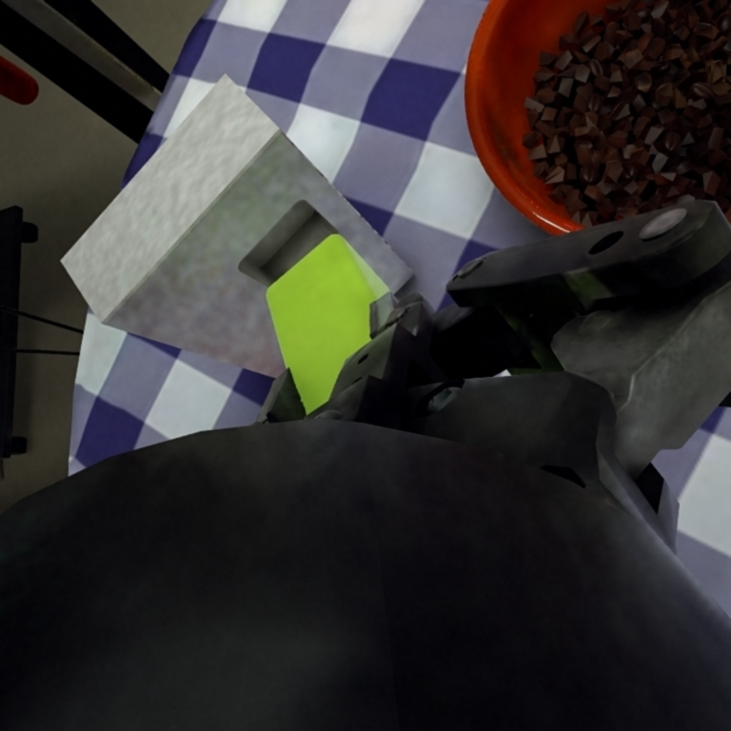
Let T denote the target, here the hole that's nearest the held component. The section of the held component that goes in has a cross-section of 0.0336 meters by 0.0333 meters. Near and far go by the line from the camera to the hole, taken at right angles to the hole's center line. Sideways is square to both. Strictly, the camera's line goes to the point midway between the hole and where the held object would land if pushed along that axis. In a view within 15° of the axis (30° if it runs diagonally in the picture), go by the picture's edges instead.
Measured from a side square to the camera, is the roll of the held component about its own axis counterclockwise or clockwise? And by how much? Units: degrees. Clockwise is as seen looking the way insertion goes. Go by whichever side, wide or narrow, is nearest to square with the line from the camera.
Counterclockwise, 19°

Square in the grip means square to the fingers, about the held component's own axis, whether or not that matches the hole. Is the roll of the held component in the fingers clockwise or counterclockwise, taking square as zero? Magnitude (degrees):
Counterclockwise, 1°

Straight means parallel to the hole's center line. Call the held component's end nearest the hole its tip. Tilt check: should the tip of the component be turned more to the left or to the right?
left

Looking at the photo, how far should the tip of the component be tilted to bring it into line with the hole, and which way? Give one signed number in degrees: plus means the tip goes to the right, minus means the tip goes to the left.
-10°

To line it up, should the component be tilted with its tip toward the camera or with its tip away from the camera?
Tilt it 28° with its tip toward the camera.

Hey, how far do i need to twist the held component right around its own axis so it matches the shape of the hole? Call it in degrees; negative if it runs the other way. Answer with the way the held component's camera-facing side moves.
-1

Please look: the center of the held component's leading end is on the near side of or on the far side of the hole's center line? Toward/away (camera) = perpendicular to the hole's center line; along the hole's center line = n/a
Near side
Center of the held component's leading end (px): (327, 289)
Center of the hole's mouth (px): (291, 249)
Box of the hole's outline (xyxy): [233, 196, 341, 295]
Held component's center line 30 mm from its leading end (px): (348, 336)
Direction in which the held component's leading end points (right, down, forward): [-0.27, -0.60, 0.76]
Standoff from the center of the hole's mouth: 24 mm
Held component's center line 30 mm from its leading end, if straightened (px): (379, 347)
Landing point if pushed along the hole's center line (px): (289, 245)
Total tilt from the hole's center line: 30°
